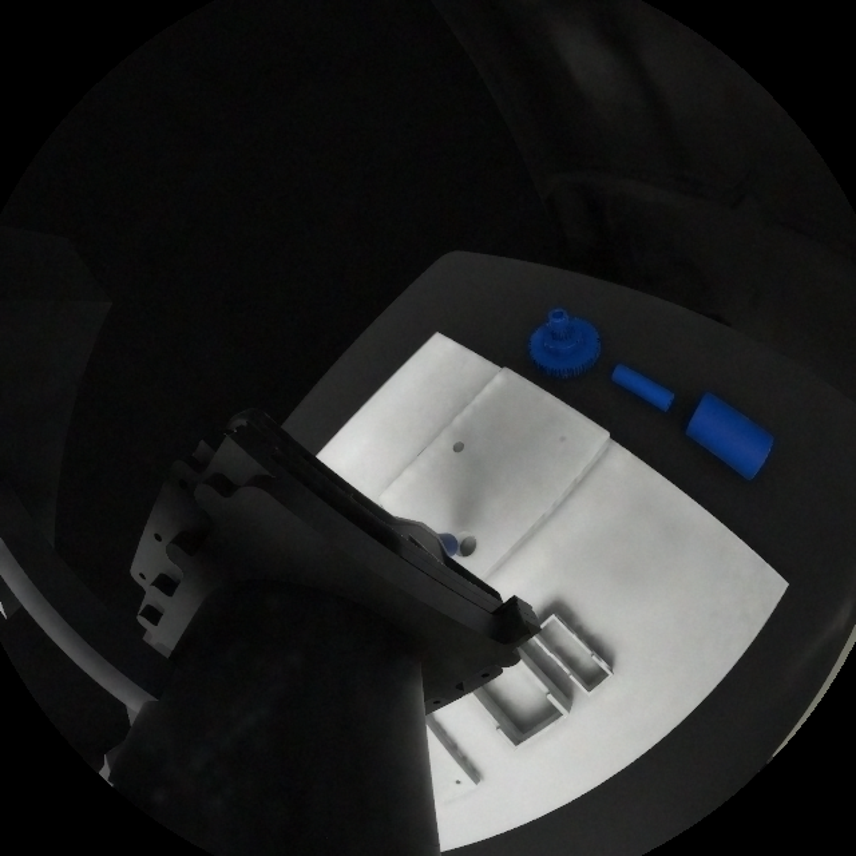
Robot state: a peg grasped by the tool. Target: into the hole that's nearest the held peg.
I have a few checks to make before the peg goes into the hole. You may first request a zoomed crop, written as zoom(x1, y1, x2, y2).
zoom(390, 500, 530, 640)
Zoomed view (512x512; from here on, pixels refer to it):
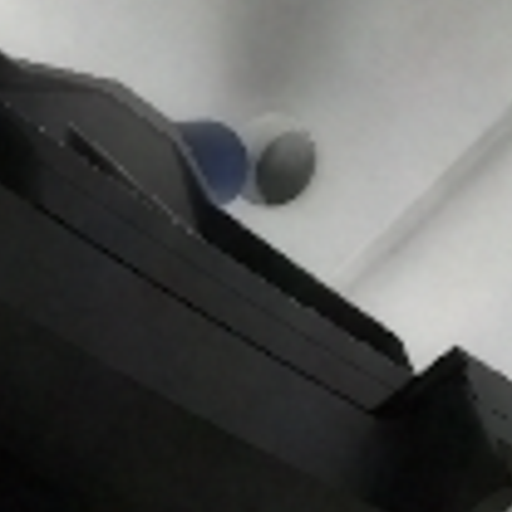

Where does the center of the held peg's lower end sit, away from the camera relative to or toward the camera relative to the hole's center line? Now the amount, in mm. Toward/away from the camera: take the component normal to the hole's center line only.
away, 1.9 mm

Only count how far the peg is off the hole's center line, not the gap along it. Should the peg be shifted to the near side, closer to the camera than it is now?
Yes

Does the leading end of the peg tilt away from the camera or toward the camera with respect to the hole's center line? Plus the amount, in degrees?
Can't tell exactly from this view: probably between 2° away and 35° away. A closer look or another angle would help.

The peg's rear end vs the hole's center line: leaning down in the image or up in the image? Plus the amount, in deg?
Can't tell exactly from this view: somewhere between 5° up and 28° down. I'd look again from closer, or from another side.

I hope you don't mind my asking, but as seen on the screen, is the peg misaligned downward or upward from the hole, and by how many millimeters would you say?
Downward, 5.1 mm

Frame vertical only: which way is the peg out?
Toward the bottom
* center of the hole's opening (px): [270, 160]
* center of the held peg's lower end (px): [205, 164]
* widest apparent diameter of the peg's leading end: 92 px
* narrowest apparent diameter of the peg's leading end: 87 px
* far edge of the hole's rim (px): [231, 144]
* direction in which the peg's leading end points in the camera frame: [0.44, 0.26, 0.86]
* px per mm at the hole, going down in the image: 5.5
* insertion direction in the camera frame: [0.46, 0.47, 0.75]
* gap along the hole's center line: 19.7 mm
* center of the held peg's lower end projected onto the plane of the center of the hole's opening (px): [250, 182]
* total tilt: 14°
